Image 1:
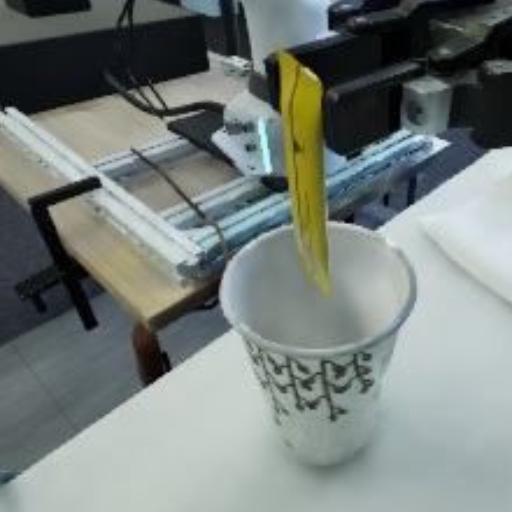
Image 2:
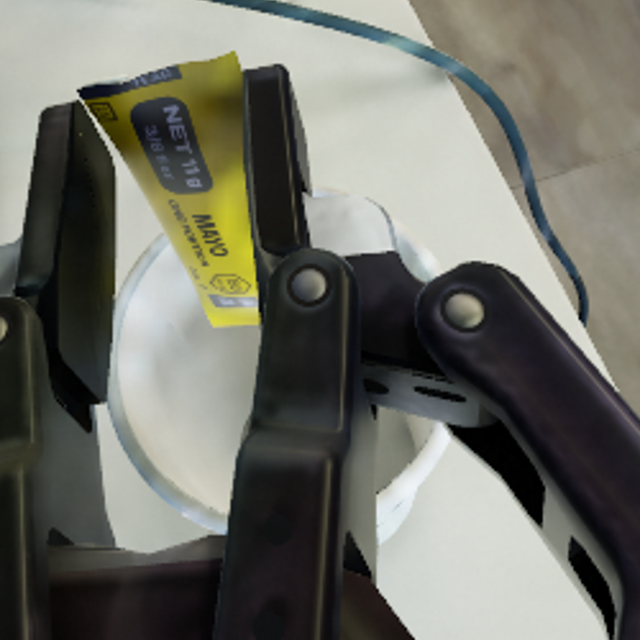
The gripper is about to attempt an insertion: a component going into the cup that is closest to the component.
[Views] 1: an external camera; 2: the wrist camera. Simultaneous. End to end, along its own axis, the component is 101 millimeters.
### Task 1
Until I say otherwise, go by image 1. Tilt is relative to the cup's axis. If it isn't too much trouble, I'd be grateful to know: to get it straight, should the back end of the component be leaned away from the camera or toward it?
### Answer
Away
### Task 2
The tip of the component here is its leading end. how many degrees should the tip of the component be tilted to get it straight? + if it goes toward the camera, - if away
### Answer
+3°
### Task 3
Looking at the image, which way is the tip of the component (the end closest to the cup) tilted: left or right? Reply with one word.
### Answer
right
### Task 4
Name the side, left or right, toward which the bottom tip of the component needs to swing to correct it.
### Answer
left
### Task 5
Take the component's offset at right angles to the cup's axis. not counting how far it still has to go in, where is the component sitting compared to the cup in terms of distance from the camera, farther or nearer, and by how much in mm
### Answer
nearer, 2.8 mm
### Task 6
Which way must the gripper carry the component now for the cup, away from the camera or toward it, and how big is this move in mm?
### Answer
Away from the camera, 2.8 mm.
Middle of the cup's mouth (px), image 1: (320, 277)
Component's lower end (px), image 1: (313, 281)
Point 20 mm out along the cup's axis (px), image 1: (319, 243)
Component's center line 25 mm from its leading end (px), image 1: (310, 239)
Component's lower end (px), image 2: (270, 323)
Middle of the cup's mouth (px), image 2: (275, 340)
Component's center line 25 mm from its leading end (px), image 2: (249, 276)
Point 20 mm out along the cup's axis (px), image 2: (261, 308)
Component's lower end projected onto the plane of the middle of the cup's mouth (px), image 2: (271, 324)
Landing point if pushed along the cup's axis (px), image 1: (313, 282)
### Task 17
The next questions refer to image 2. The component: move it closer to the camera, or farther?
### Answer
Closer
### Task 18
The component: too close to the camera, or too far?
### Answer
Too far
